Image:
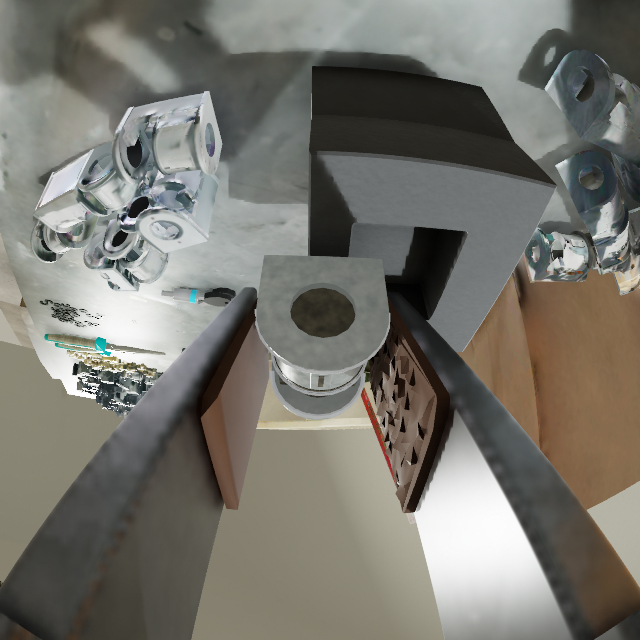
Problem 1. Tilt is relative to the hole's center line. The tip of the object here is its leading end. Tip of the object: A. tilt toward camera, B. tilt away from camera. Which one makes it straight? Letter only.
B
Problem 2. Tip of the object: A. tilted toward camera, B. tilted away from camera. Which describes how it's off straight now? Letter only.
A
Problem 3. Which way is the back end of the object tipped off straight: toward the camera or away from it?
The back end is tipped away from the camera.
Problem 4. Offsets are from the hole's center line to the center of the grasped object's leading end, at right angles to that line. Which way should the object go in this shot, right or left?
It should go right.
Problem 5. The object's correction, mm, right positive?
24 mm
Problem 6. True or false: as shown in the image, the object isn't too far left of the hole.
False
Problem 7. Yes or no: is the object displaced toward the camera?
Yes
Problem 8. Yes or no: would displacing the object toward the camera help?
No
